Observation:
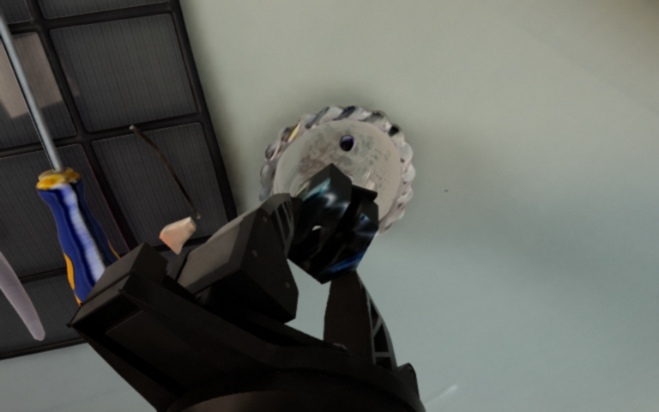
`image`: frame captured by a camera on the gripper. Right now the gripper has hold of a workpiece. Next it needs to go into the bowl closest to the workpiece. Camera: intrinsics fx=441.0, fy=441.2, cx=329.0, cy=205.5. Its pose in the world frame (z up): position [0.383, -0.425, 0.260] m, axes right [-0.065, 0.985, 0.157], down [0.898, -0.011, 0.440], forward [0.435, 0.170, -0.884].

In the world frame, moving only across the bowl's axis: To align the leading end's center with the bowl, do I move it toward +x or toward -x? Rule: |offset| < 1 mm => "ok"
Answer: -x
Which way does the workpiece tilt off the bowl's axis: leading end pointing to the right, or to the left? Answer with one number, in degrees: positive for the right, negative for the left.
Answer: 16
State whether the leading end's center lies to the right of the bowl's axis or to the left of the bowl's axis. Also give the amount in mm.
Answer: left, 11.1 mm
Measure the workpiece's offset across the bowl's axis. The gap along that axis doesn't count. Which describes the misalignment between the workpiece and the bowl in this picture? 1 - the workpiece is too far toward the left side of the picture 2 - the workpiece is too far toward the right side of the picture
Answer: 1
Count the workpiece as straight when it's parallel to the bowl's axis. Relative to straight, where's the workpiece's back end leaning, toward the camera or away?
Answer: It's leaning away from the camera.
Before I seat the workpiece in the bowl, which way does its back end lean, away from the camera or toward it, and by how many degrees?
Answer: Away from the camera, by 4 degrees.
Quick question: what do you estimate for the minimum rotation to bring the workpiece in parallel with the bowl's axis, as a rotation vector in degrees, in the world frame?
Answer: [-13, -10, 0]
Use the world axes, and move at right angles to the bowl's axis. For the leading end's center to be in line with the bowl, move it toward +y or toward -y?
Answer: +y
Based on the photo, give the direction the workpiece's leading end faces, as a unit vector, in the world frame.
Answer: [-0.17, 0.23, -0.96]
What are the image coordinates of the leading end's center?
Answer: (329, 217)
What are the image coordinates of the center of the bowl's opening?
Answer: (339, 185)
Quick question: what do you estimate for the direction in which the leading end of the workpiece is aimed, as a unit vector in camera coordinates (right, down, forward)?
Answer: [0.09, -0.57, 0.82]
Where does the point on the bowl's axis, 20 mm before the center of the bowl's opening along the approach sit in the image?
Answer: (346, 200)
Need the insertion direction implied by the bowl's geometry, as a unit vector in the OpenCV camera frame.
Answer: [-0.16, -0.44, 0.88]
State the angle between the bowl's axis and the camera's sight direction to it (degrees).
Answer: 26 deg
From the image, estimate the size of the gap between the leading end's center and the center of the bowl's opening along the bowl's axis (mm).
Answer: 28.2 mm
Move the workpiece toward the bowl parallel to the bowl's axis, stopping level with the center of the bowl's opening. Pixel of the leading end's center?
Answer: (321, 194)
